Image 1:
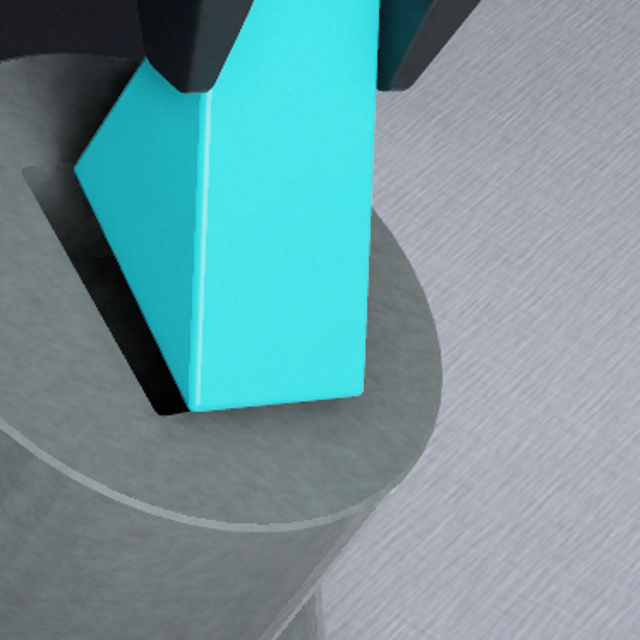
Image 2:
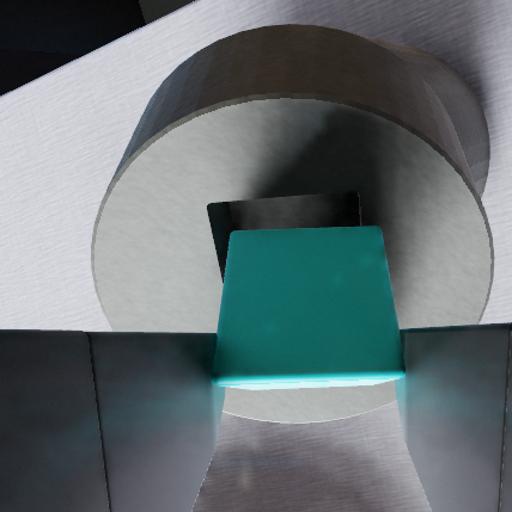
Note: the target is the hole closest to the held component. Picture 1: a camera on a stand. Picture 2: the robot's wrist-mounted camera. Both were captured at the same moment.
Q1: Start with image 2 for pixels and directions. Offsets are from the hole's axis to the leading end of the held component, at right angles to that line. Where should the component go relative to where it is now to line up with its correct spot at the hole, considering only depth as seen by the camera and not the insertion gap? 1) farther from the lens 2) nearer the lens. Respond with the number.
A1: 2
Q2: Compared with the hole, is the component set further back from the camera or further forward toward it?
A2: Further back
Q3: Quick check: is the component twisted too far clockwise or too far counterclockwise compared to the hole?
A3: clockwise
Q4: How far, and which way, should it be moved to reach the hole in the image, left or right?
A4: 3.1 mm left
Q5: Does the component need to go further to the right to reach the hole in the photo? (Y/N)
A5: N
